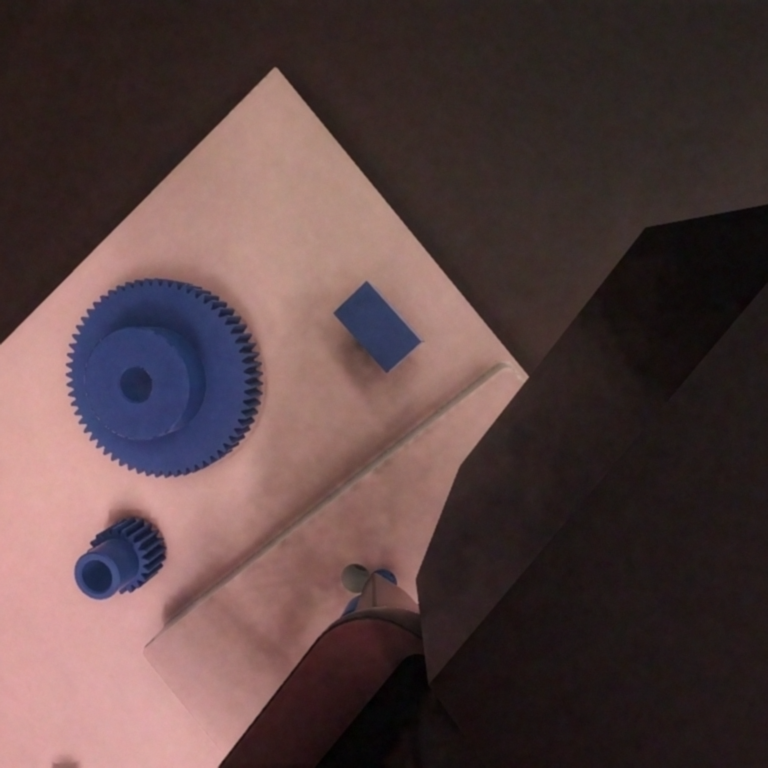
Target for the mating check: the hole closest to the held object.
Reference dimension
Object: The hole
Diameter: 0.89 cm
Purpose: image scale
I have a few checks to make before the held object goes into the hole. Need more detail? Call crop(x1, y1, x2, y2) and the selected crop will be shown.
crop(310, 530, 460, 680)
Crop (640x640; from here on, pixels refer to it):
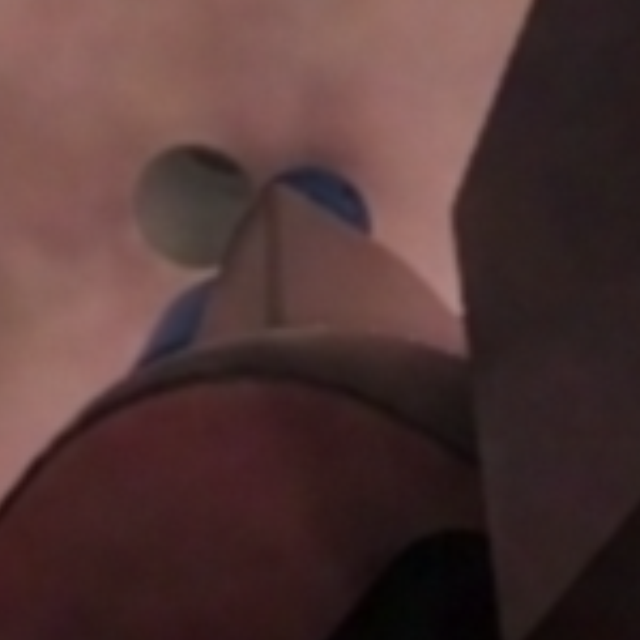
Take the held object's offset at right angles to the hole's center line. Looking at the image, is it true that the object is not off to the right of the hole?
No
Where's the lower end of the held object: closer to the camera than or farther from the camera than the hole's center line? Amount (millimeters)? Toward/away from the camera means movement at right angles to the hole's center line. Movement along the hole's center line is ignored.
closer, 3.0 mm
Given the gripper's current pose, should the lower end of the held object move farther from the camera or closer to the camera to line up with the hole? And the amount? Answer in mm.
farther, 3.0 mm
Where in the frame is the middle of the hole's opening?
(194, 208)
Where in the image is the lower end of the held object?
(311, 223)
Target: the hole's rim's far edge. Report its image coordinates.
(175, 265)
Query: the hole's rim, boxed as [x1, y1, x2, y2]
[132, 147, 257, 268]
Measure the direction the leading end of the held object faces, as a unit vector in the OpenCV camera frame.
[0.17, -0.06, 0.98]
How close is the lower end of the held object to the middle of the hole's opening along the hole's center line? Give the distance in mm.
1.7 mm
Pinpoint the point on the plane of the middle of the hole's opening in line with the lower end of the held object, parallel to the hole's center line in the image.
(315, 211)
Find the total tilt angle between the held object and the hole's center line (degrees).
4°
